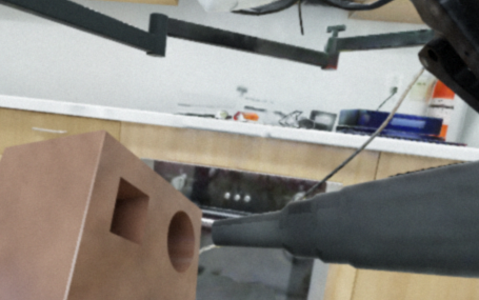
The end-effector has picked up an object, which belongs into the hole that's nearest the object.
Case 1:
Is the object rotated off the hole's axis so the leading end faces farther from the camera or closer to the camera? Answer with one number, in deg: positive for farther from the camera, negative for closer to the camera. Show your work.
If it were straight, the object would be seen about 69° from end-on
It's seen about 70° from end-on
Its tail end leans 70 - 69 = 1° farther from the camera, so its leading end points closer to the camera
So: -1
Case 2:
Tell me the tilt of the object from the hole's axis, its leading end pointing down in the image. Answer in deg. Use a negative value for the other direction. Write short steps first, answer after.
Leading end at (215, 233)
50 mm back along its center line: (353, 225)
If it were straight, that would be at (353, 229)
The difference has a component of 3.6 px up in the image
At about 3.01 px/mm, that's 3.6 / 3.01 = 1.2 mm
Its tail end leans asin(1.2 / 50) = 1° that way, so its leading end points down in the image
So: +1
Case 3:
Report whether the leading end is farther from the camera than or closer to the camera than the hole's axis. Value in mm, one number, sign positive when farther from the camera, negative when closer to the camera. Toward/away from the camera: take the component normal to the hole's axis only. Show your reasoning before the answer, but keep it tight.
Leading end at (215, 233), hole at (182, 241)
Gap along the axis ≈ 16.0 mm
Pushed straight in, it lands at (179, 234)
Its miss has a component of 2.1 px closer to the camera
Scale that way ≈ 1.09 px/mm
Offset = 2.1 / 1.09 = 1.9 mm
So: -1.9
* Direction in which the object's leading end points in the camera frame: [-0.92, 0.12, 0.38]
